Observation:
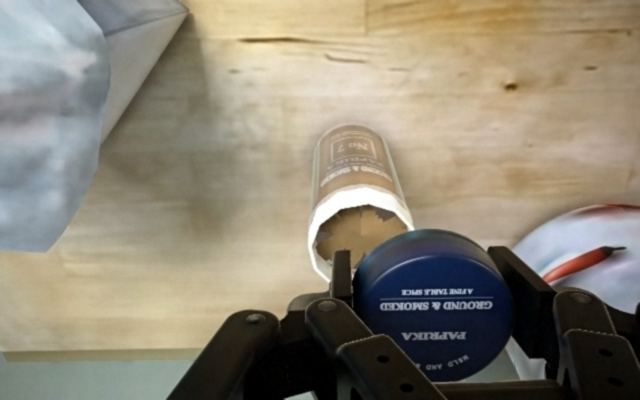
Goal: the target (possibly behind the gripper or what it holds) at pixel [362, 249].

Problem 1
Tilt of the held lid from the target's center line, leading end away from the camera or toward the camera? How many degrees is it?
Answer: 5 degrees away
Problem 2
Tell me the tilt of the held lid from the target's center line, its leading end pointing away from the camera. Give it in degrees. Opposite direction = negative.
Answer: +5
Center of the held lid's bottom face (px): [424, 296]
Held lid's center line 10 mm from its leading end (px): [430, 313]
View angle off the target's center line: 34 degrees
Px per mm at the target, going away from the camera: 2.0
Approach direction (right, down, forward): [0.00, -0.45, 0.89]
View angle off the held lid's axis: 36 degrees
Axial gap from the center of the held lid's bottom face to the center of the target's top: 3.49 cm
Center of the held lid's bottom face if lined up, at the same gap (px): [371, 304]
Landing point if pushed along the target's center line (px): [407, 241]
